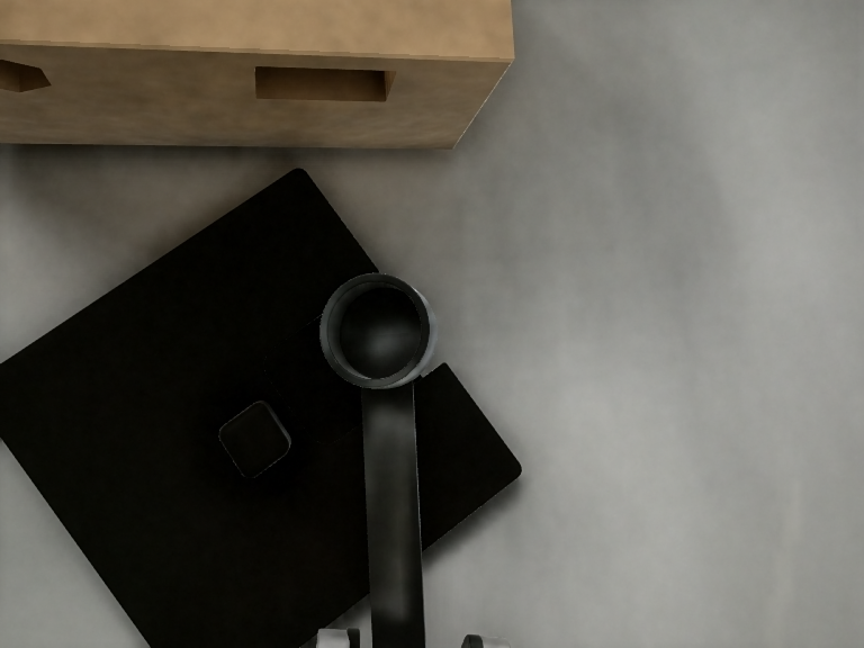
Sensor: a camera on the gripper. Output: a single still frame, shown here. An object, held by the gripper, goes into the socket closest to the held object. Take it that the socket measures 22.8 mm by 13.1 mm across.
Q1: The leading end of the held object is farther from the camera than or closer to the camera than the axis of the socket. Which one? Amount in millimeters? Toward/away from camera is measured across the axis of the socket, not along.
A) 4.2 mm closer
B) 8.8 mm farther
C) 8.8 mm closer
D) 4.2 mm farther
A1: D

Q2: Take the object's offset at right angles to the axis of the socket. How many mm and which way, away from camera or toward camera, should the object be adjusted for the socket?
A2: 4.2 mm toward the camera.

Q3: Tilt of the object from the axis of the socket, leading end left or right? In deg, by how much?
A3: 1 degree left

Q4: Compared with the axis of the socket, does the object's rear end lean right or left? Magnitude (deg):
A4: 1 degree right

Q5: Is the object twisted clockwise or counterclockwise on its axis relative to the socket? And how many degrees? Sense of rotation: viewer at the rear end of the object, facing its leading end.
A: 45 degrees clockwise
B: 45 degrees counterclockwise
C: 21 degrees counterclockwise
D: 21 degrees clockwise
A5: C

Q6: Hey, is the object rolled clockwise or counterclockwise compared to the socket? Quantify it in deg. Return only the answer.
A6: 21 degrees counterclockwise
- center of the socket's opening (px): [324, 85]
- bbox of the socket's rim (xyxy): [254, 66, 397, 101]
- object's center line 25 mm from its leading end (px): [385, 425]
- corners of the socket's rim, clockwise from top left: [254, 66], [397, 71], [385, 101], [255, 98]
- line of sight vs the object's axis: 80 degrees
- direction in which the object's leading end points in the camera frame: [-0.06, -0.99, 0.10]

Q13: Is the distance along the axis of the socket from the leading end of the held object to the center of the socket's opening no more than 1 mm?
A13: no
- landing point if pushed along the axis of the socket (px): [368, 94]
